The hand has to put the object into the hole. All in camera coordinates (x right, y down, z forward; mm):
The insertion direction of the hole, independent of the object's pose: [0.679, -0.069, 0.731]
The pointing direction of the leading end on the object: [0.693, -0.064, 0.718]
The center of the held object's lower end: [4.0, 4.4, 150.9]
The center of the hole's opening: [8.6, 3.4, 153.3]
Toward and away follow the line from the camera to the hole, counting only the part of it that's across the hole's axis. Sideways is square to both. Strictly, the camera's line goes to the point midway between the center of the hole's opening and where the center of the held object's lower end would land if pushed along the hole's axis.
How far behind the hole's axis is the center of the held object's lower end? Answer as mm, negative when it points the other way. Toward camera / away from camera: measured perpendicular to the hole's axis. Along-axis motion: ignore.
1.8
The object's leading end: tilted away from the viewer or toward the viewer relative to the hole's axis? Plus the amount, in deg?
toward, 1°
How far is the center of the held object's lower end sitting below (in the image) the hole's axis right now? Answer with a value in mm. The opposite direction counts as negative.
0.4
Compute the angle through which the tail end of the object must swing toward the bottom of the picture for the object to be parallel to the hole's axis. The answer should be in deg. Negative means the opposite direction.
0
